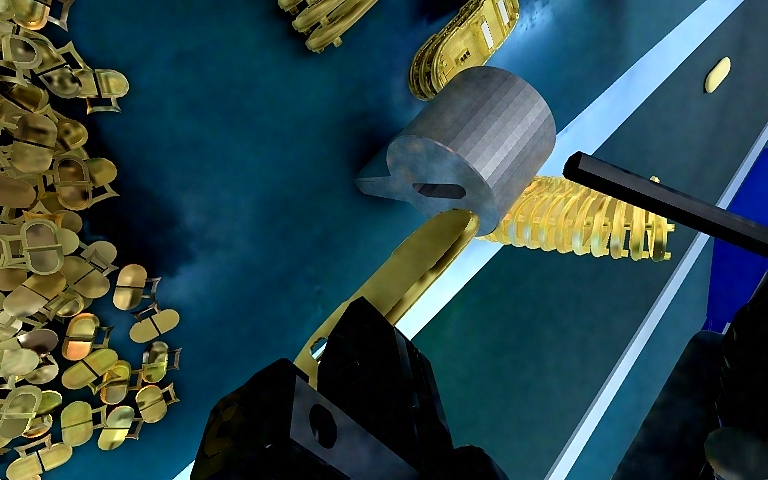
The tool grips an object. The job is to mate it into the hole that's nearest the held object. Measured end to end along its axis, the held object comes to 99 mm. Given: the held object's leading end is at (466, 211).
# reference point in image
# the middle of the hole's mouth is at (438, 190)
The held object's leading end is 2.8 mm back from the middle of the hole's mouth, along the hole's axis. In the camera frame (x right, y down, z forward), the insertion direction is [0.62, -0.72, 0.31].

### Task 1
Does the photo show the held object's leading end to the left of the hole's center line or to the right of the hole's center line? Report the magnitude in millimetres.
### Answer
15.4 mm right
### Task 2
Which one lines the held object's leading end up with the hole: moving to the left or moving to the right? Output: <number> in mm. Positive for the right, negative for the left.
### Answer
-15.4
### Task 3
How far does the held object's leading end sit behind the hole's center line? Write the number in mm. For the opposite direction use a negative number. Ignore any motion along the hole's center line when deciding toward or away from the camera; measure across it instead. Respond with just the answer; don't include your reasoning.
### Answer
-6.1
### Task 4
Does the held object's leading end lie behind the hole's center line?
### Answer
no
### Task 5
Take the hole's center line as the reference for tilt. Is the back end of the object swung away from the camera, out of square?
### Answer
Yes
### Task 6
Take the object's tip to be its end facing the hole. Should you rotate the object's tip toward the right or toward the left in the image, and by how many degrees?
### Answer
Toward the left, 4.3°
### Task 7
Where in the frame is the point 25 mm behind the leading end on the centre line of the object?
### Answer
(429, 250)
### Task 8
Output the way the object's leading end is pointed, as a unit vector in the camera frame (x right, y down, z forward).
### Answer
[0.68, -0.68, 0.27]
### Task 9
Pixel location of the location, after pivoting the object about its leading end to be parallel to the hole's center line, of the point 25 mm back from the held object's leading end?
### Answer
(433, 253)
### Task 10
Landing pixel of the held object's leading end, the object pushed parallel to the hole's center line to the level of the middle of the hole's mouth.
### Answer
(469, 207)
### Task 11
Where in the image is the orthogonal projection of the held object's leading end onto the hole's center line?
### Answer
(434, 195)
